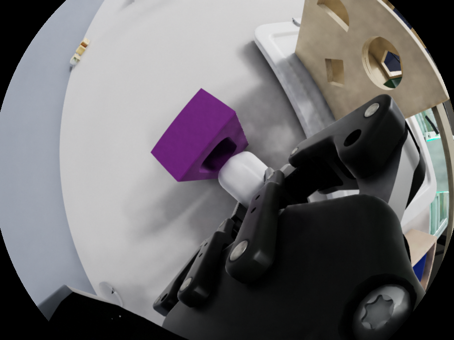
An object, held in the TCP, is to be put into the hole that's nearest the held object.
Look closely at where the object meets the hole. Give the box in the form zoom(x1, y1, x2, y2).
zoom(170, 100, 280, 210)
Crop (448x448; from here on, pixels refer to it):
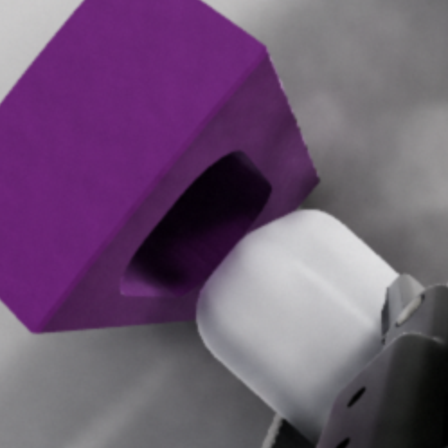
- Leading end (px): (244, 247)
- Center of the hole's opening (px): (206, 234)
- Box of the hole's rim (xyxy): [120, 150, 271, 297]
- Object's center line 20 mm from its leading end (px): (315, 311)
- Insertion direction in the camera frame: [-0.74, -0.65, 0.17]
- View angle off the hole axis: 75°
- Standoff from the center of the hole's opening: 5 mm
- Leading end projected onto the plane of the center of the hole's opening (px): (227, 232)
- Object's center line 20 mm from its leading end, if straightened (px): (316, 310)

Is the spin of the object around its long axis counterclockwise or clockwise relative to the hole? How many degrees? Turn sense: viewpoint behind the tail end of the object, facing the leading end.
13° counterclockwise

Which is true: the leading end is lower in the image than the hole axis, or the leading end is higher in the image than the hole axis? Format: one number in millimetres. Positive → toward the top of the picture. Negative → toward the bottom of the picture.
3

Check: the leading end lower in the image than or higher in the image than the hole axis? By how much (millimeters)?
3 mm higher

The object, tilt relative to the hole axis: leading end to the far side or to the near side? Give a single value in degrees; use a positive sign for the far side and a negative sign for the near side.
-5

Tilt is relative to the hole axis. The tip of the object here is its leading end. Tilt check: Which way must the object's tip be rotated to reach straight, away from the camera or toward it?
The tip must be rotated 5° away from the camera.

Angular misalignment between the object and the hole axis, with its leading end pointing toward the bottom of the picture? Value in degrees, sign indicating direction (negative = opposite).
-1

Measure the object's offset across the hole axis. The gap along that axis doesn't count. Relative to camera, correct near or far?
Near

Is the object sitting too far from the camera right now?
Yes

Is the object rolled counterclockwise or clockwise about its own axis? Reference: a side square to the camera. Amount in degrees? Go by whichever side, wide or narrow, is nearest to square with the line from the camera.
17° counterclockwise
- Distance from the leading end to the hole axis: 13 mm
